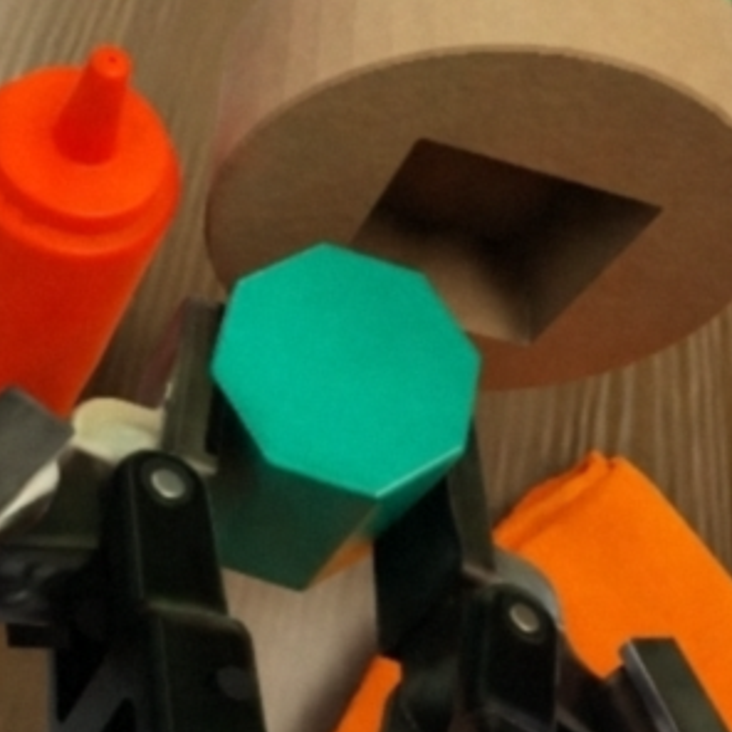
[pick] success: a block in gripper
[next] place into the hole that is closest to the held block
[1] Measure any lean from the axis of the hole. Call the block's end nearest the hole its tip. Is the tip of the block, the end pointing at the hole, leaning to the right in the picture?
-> Yes
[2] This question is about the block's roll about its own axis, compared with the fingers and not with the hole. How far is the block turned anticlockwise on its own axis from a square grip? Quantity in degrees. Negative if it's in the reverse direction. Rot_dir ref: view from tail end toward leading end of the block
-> 9.9
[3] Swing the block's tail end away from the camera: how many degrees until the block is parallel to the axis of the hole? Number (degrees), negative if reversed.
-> 1.0
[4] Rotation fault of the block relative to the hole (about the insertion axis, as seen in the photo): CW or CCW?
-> CCW
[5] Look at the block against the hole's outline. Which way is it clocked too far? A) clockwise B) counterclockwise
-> B
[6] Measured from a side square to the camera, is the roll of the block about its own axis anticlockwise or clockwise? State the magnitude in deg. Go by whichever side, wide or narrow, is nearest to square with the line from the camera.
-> clockwise, 10.3°
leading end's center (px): [335, 323]
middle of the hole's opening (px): [480, 253]
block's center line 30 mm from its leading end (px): [302, 489]
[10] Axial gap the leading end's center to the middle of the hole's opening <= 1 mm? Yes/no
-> no
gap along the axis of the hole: 15.7 mm
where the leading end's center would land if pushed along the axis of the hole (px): [340, 245]
